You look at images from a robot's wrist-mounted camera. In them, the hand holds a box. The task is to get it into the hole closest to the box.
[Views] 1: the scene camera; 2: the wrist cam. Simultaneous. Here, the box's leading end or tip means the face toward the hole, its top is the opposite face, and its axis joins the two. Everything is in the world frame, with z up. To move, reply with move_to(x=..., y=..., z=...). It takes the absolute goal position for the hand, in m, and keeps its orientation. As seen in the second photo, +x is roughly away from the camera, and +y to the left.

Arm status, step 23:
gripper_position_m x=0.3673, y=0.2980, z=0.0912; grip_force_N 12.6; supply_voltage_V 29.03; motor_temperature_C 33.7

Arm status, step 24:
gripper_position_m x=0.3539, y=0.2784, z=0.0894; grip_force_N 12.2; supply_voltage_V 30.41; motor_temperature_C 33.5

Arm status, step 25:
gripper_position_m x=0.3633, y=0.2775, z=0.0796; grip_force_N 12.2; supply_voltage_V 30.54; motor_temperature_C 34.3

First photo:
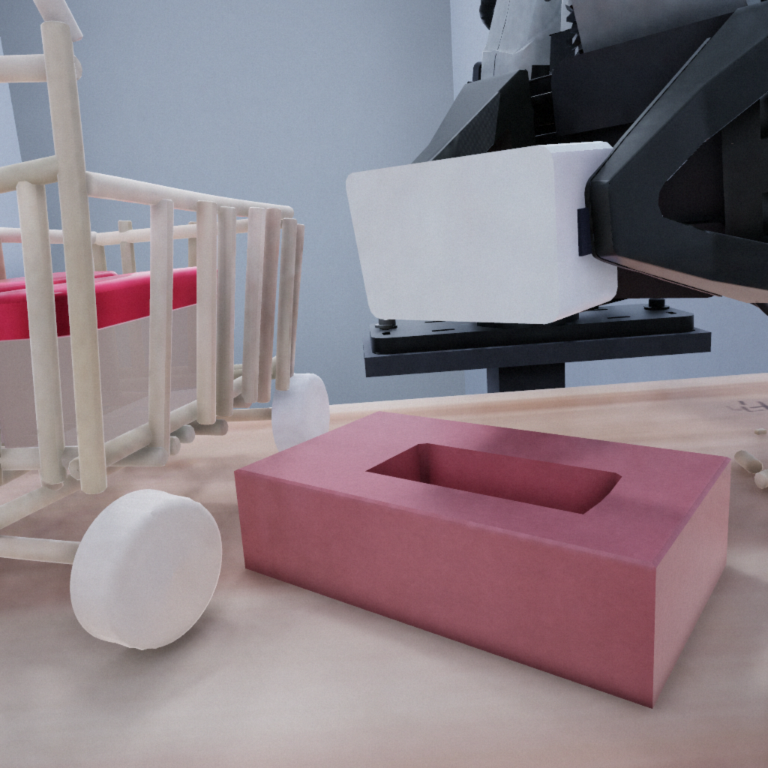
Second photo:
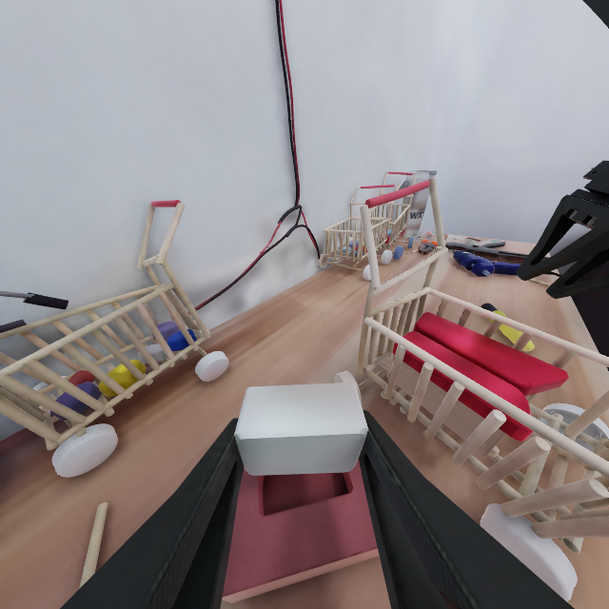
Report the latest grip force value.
12.2 N
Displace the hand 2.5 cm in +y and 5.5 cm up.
move_to(x=0.3633, y=0.3025, z=0.1346)
